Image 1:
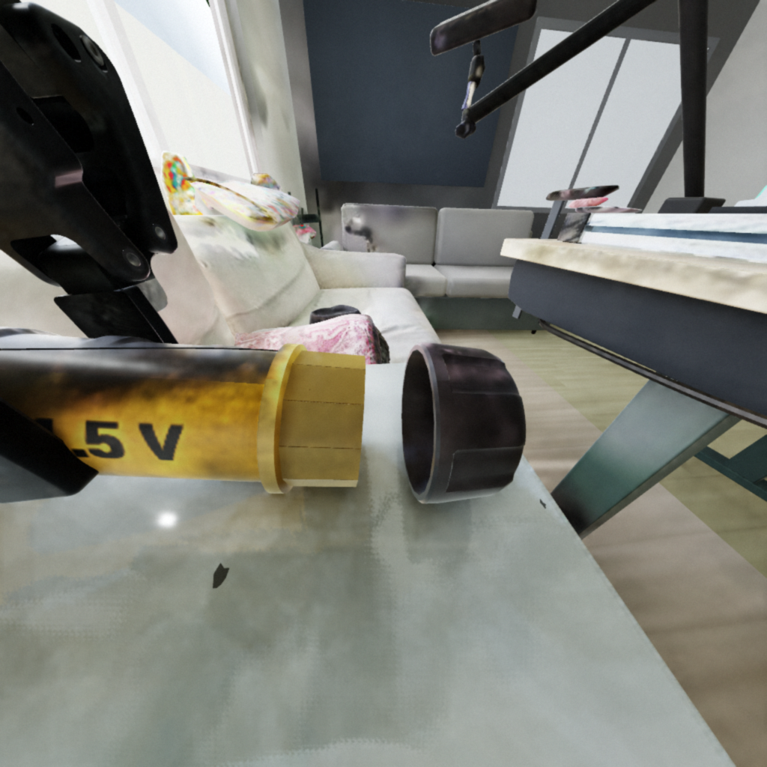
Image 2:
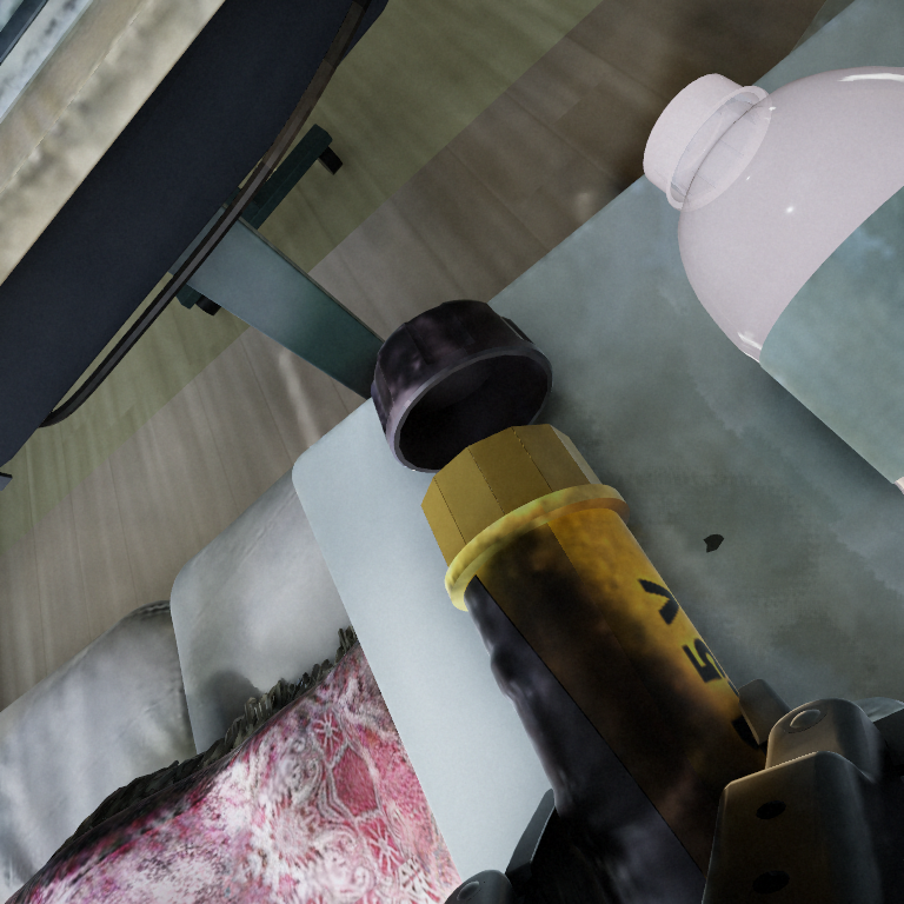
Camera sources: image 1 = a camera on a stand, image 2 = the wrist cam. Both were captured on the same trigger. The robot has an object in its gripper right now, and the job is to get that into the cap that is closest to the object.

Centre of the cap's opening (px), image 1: (413, 418)
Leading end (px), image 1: (360, 418)
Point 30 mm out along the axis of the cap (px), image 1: (324, 418)
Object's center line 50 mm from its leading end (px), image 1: (212, 411)
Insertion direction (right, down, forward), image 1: [1.00, 0.01, 0.09]
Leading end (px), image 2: (497, 481)
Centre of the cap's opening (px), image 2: (475, 417)
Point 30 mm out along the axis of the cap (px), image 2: (526, 501)
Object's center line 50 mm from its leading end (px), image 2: (594, 650)
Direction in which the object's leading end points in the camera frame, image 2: [-0.39, -0.73, 0.56]
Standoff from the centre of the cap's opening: 18.3 mm
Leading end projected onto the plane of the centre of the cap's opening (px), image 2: (469, 433)
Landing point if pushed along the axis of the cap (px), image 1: (409, 418)
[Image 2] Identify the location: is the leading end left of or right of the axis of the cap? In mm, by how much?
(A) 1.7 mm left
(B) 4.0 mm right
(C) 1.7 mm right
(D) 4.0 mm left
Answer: D
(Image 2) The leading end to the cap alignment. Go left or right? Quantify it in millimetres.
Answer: Right, 4.0 mm
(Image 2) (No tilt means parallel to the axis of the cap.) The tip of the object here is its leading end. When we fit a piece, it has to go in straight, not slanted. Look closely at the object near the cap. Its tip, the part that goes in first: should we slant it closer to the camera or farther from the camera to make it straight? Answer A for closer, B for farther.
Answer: A
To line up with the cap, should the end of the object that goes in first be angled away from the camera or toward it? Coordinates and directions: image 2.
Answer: toward
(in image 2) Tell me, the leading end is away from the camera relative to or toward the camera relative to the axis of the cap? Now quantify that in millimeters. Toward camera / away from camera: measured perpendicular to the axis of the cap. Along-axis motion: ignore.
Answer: Away, 5.5 mm
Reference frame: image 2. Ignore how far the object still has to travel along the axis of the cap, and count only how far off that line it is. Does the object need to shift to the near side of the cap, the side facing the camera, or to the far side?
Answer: near
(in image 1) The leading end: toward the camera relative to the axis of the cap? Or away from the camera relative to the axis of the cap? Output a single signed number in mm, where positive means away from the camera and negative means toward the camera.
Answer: 6.8
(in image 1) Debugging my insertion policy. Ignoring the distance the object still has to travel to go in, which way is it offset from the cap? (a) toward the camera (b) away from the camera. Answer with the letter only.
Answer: b
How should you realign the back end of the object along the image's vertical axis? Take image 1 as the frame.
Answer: Tilt it down
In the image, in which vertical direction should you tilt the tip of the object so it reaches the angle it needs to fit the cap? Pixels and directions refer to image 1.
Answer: Up
